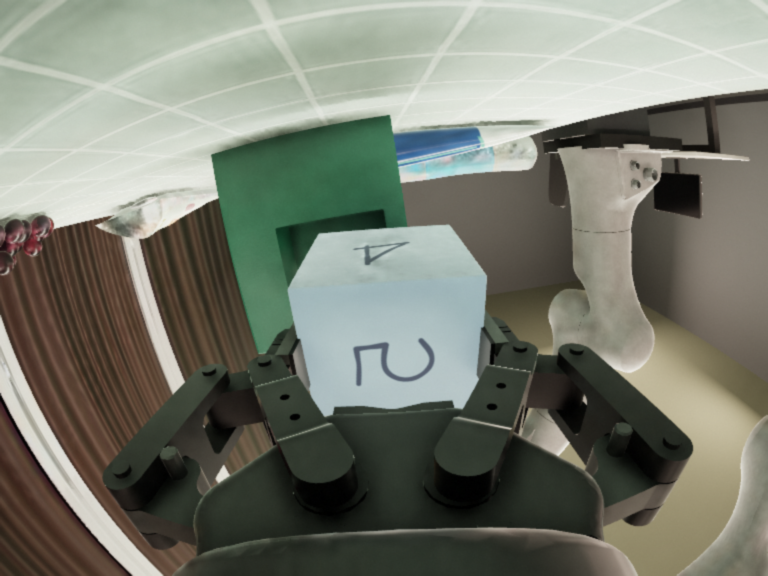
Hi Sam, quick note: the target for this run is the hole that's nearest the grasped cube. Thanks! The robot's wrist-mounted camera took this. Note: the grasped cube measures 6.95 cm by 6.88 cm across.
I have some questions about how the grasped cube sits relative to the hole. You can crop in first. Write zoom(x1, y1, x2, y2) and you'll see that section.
zoom(220, 70, 600, 450)
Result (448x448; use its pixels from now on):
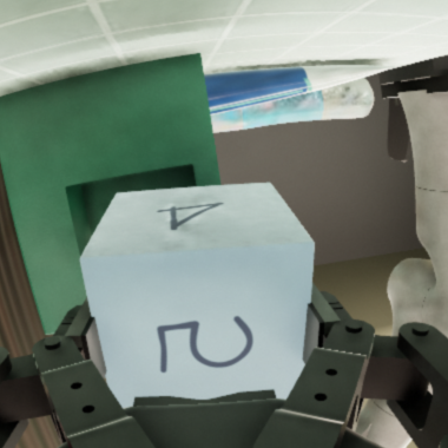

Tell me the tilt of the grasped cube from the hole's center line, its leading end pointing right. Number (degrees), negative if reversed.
0

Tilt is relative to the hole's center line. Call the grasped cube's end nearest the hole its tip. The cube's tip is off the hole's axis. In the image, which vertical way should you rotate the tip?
Down

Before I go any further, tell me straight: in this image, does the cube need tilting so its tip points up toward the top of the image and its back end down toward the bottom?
No

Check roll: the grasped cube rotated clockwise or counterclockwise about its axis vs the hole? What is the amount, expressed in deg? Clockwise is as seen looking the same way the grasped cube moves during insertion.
Clockwise, 5°

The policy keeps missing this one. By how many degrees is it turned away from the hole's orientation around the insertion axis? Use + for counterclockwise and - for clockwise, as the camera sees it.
-5°

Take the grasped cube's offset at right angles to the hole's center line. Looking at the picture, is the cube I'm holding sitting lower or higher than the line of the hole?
lower

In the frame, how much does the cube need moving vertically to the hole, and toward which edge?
1.3 mm, toward the top edge

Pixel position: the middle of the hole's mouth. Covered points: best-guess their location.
(139, 237)

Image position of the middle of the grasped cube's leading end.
(198, 257)

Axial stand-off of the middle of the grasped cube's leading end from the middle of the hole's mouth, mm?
32.7 mm

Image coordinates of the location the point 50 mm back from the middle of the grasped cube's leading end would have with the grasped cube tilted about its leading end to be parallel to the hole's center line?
(201, 298)

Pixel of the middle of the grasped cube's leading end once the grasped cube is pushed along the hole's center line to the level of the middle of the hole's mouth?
(196, 239)

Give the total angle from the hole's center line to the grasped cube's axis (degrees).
7°
